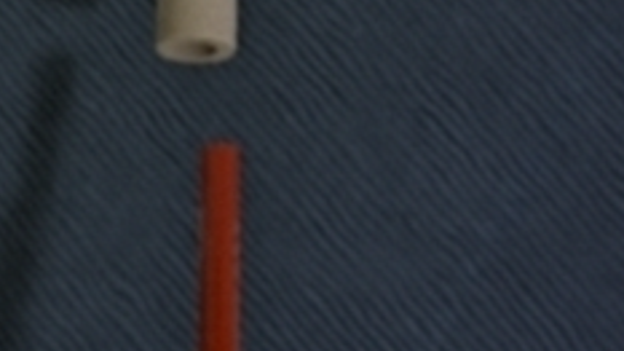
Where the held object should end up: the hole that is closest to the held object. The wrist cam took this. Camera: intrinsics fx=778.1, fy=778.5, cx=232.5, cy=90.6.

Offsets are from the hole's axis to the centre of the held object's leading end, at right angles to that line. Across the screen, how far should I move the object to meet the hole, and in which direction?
5.2 mm to the left
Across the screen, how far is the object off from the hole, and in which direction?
5.2 mm to the right
